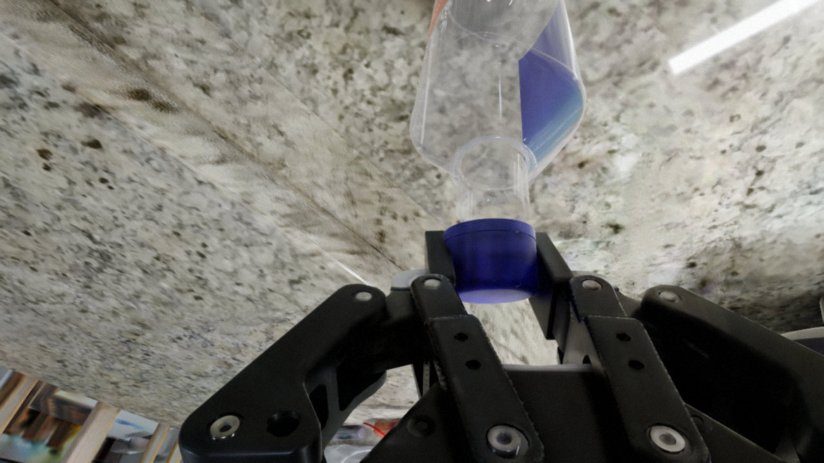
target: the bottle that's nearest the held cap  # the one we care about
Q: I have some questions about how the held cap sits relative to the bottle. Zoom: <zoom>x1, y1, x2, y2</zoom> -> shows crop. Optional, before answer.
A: <zoom>430, 130, 600, 300</zoom>
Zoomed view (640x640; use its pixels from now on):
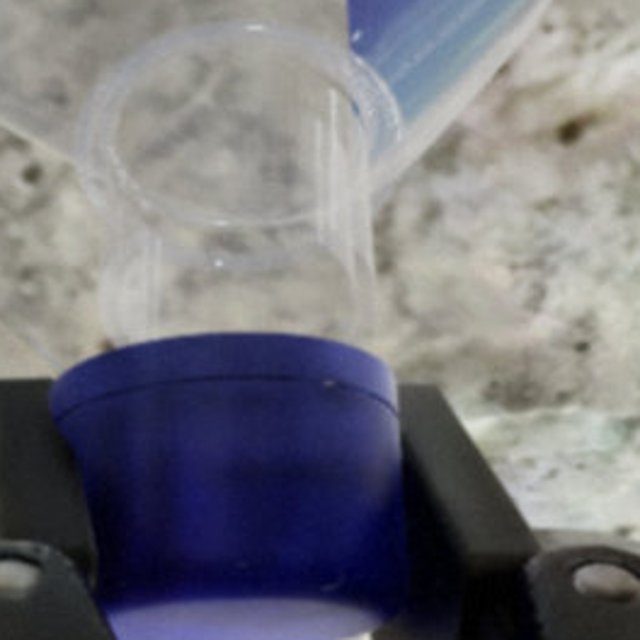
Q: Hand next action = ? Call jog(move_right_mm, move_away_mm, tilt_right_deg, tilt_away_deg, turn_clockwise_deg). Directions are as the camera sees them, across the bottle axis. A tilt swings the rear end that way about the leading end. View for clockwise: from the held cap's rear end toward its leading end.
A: jog(1.3, -4.7, -4, -23, 0)
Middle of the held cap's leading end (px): (219, 390)
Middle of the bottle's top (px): (234, 305)
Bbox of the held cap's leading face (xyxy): [48, 330, 394, 439]
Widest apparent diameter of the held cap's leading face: 346 px
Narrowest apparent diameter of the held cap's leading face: 109 px
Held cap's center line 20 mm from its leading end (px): (230, 605)
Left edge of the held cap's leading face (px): (48, 397)
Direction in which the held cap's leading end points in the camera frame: [0.00, -0.95, 0.33]
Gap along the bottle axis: 6.3 mm
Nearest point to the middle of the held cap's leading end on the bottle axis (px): (234, 356)
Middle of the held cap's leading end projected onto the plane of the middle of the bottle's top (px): (219, 340)
